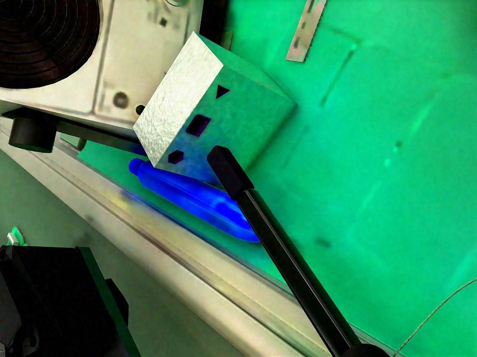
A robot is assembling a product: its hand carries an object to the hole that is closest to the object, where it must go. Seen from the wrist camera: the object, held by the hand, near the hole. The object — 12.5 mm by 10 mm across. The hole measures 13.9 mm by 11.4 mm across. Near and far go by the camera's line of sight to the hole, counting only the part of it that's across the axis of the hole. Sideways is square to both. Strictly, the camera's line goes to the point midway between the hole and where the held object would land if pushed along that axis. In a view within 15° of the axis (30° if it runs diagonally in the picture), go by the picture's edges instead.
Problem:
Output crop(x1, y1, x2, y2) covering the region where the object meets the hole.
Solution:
crop(180, 90, 300, 210)
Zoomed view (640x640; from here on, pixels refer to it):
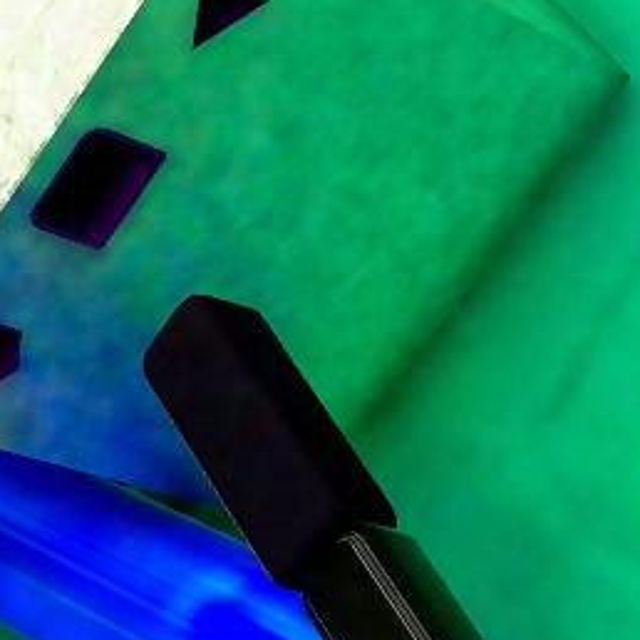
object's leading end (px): (190, 330)
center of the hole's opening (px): (96, 188)
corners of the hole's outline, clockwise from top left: (92, 129), (162, 157), (100, 245), (30, 219)
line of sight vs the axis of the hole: 43°
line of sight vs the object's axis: 49°
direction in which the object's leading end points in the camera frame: [-0.44, -0.67, 0.59]

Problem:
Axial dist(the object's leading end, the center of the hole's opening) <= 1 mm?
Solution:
no
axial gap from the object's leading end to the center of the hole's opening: 30.4 mm
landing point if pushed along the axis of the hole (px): (86, 178)

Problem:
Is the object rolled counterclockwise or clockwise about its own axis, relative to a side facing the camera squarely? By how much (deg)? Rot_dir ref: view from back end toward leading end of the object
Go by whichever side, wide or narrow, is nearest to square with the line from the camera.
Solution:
30° counterclockwise

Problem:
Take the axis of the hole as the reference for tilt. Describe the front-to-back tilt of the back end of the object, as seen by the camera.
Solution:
Leaning away from the camera

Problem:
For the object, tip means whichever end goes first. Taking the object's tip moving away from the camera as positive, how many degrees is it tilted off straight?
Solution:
-2°

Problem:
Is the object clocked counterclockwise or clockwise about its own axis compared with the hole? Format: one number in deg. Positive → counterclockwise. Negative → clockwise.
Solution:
2

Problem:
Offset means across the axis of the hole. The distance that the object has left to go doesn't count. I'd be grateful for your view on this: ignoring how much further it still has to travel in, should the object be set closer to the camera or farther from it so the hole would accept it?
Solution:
farther

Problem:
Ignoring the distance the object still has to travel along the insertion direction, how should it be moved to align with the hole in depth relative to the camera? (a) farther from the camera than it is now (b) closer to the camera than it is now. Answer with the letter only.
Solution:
a
